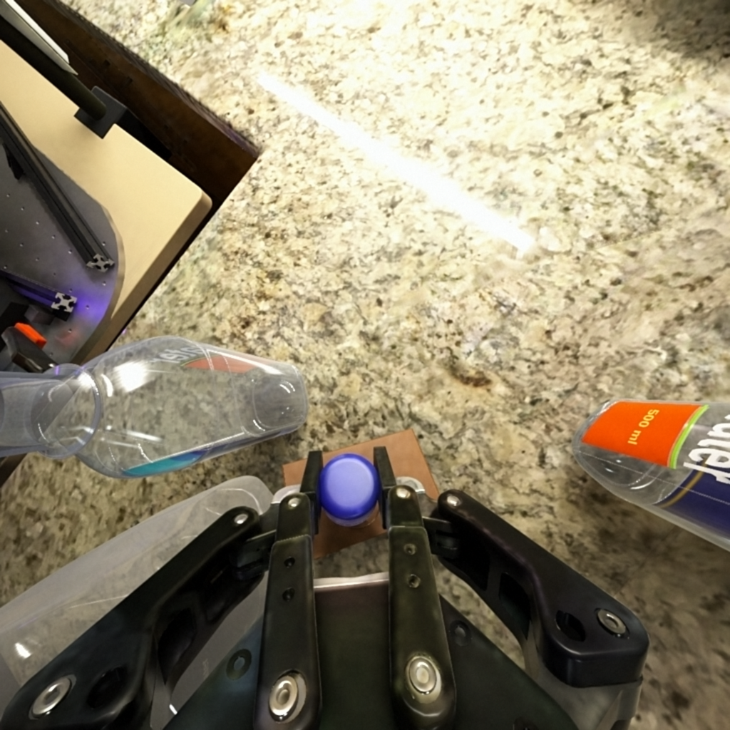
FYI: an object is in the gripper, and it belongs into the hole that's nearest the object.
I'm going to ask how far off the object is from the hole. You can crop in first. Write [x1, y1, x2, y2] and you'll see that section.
[290, 430, 410, 550]
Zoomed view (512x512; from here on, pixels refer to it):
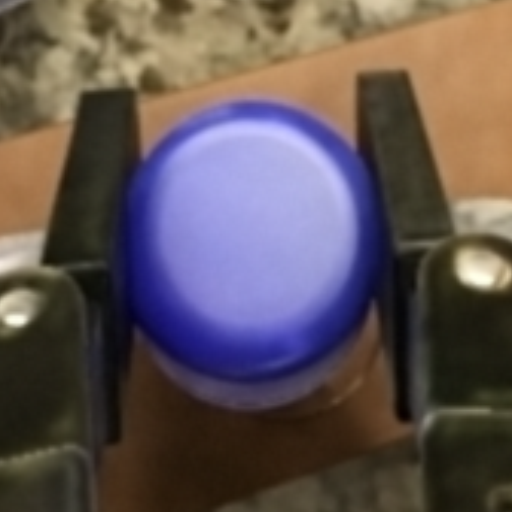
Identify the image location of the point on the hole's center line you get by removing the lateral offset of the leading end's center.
(304, 262)
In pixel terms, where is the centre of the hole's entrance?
(285, 292)
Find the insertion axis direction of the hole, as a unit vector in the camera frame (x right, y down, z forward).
[-0.10, 0.54, 0.83]
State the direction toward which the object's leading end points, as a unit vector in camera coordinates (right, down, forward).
[-0.04, 0.60, 0.80]
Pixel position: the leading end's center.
(253, 267)
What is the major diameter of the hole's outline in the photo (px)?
240 px
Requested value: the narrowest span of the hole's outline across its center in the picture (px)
215 px
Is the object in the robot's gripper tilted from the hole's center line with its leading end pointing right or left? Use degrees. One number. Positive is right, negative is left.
4
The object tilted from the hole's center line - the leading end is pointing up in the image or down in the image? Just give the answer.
Down
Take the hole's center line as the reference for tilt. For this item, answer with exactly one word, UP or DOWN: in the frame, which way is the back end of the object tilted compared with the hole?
UP
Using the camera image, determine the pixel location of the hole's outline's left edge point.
(177, 290)
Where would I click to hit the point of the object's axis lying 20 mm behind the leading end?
(251, 229)
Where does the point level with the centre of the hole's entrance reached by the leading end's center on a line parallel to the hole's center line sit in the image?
(242, 296)
